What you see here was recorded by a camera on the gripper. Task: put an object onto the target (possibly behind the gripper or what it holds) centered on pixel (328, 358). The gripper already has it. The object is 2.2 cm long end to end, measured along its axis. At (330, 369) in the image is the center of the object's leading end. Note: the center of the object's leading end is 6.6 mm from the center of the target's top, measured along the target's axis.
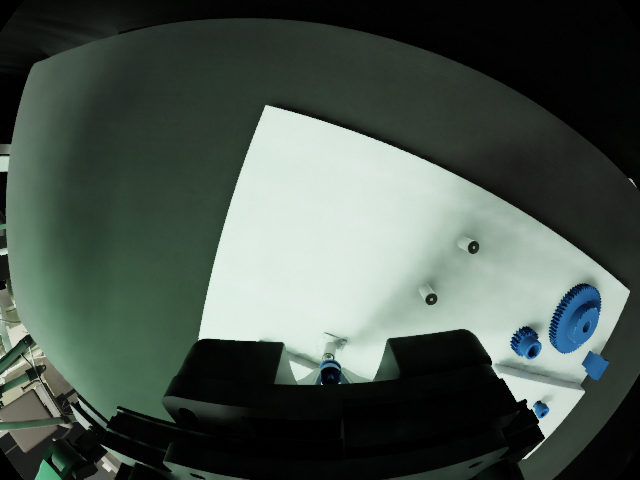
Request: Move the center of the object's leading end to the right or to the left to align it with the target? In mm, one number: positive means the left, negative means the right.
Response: 2.7
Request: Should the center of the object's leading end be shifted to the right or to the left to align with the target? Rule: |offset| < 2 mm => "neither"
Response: left
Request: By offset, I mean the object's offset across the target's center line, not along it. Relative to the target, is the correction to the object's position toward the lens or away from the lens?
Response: Toward the lens
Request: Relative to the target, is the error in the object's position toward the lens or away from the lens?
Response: Away from the lens
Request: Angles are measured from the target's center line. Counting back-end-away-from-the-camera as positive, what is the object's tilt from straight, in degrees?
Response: -19 degrees
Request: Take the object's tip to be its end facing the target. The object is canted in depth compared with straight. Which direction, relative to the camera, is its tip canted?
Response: Away from the camera
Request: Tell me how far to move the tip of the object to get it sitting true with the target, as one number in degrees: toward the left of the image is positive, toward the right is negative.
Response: -4°
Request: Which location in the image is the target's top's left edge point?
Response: (321, 357)
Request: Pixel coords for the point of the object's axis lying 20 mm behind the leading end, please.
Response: (330, 379)
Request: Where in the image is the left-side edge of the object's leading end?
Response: (319, 367)
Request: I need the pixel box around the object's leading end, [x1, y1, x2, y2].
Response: [319, 358, 341, 379]
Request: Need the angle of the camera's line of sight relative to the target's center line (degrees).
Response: 36°
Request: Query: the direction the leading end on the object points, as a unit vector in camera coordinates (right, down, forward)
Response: [0.03, 0.16, 0.99]
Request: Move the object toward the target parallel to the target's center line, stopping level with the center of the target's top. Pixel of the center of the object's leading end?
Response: (331, 363)
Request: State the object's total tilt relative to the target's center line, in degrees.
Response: 20°
